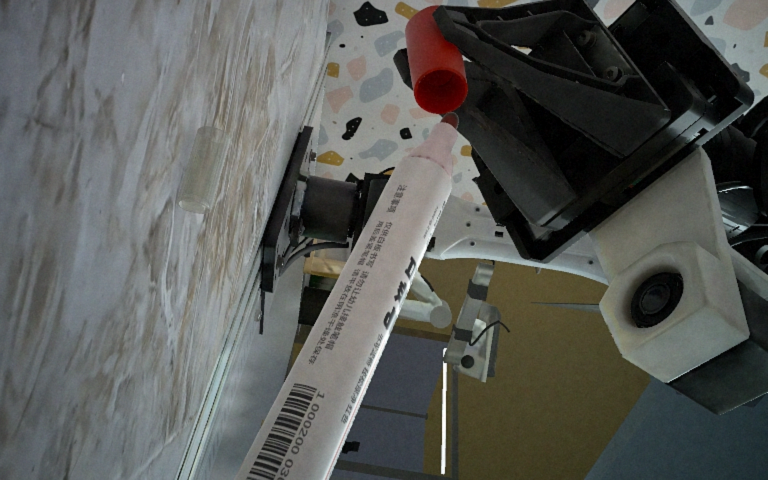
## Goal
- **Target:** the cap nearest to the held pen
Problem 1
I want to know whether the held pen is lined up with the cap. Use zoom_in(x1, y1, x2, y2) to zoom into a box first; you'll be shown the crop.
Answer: zoom_in(350, 40, 510, 200)
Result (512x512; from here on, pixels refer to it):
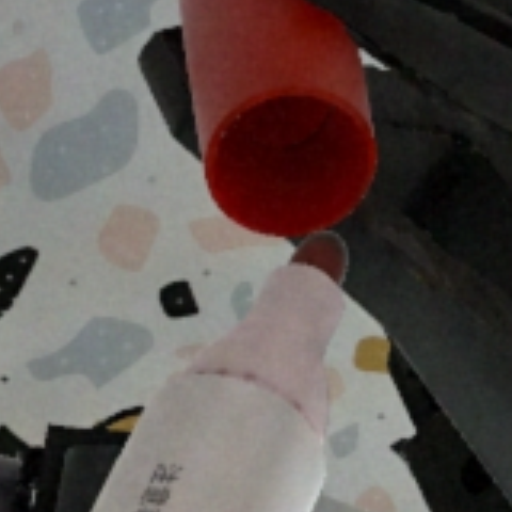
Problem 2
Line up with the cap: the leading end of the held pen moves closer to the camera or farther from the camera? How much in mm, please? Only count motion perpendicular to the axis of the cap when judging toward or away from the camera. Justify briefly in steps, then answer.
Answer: Leading end at [331, 237], cap at [290, 164]
Gap along the axis ≈ 9.5 mm
Pushed straight in, it lands at [321, 179]
Its miss has a component of 19.9 px farther from the camera
Scale that way ≈ 9.59 px/mm
Offset = 19.9 / 9.59 = 2.1 mm
Answer: closer, 2.1 mm
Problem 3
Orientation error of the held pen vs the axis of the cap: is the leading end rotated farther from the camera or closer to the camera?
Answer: closer
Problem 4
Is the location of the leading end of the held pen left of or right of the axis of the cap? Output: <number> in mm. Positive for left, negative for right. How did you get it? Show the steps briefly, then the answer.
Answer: Leading end at [331, 237], cap at [290, 164]
Gap along the axis ≈ 9.5 mm
Pushed straight in, it lands at [321, 179]
Its miss has a component of 28.8 px right
Scale that way ≈ 11.2 px/mm
Offset = 28.8 / 11.2 = 2.6 mm
Answer: -2.6
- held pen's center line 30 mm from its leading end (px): [219, 476]
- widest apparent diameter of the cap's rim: 150 px
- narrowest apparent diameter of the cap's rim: 129 px
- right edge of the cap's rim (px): [365, 151]
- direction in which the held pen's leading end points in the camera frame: [0.35, -0.74, 0.57]
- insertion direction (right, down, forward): [-0.02, -0.70, 0.72]
